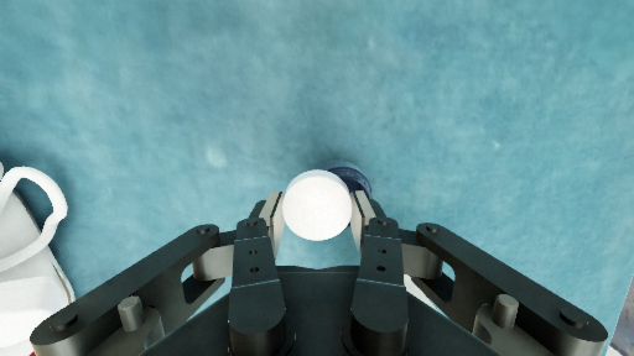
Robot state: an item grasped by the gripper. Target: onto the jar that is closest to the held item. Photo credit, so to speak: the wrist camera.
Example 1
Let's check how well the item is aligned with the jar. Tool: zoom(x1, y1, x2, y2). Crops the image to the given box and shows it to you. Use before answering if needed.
zoom(170, 100, 380, 310)
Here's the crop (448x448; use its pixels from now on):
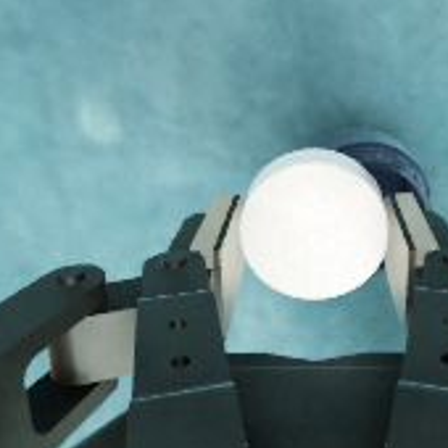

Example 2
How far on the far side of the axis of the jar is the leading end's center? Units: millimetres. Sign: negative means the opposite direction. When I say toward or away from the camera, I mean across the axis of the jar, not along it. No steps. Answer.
-8

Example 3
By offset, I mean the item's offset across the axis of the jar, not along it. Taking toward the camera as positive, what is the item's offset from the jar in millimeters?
8 mm

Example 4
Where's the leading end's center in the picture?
x=314, y=216

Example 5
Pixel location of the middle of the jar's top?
x=371, y=220

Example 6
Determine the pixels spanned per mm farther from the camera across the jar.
3.1

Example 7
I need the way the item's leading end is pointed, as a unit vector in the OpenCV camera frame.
[0.00, -0.31, 0.95]

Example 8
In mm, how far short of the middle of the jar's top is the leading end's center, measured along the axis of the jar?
2 mm

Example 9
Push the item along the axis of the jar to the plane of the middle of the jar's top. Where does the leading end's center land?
x=313, y=213
